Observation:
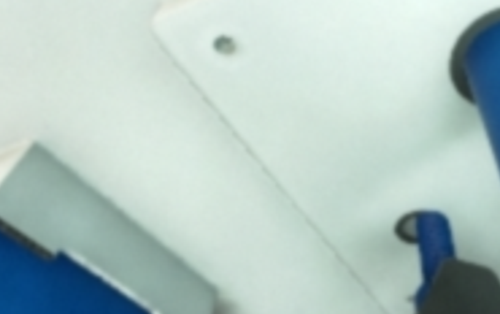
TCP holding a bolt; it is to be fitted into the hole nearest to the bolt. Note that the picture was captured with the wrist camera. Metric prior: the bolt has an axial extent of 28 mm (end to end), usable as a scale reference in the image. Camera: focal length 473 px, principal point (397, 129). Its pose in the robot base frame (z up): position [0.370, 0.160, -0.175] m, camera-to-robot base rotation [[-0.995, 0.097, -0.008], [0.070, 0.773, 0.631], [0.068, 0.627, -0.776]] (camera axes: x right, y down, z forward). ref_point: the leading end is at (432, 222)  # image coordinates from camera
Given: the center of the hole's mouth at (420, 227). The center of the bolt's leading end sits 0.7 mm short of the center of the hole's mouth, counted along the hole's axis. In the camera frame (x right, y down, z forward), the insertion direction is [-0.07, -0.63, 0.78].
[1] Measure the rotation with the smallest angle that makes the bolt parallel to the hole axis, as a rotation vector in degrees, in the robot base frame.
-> [-3, 0, 0]

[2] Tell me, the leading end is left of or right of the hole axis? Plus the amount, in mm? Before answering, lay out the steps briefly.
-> Leading end at (432, 222), hole at (420, 227)
Gap along the axis ≈ 0.7 mm
Pushed straight in, it lands at (432, 220)
Its miss has a component of 12.1 px right
Scale that way ≈ 4.08 px/mm
Offset = 12.1 / 4.08 = 3.0 mm
Answer: Right, 3.0 mm

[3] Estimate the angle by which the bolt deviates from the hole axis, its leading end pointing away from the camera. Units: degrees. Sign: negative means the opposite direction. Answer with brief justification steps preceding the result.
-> Leading end at (432, 222)
10 mm back along its center line: (437, 255)
If it were straight, that would be at (437, 256)
The difference has a component of 1.6 px towards the camera
At about 2.67 px/mm, that's 1.6 / 2.67 = 0.6 mm
Its tail end leans asin(0.6 / 10) = 3° that way, so its leading end points away from the camera
Answer: 3

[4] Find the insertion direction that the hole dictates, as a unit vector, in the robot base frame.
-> [0.00, 0.00, -1.00]

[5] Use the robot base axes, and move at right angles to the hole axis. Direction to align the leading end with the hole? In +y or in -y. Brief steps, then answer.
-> Move right ≈ -3.0 mm, along [-1.00, -0.06, 0.00]
Move away from the camera ≈ 2.3 mm, along [-0.06, 1.00, 0.00]
y: -3.0 × -0.06 + 2.3 × 1.0 = 2.5 mm
Answer: +y

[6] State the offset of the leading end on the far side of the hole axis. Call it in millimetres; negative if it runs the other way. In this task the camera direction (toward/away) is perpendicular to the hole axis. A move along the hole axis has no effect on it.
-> -2.3

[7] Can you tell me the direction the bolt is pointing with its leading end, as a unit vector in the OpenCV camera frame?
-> [-0.06, -0.58, 0.81]

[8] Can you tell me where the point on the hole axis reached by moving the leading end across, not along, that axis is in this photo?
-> (421, 230)
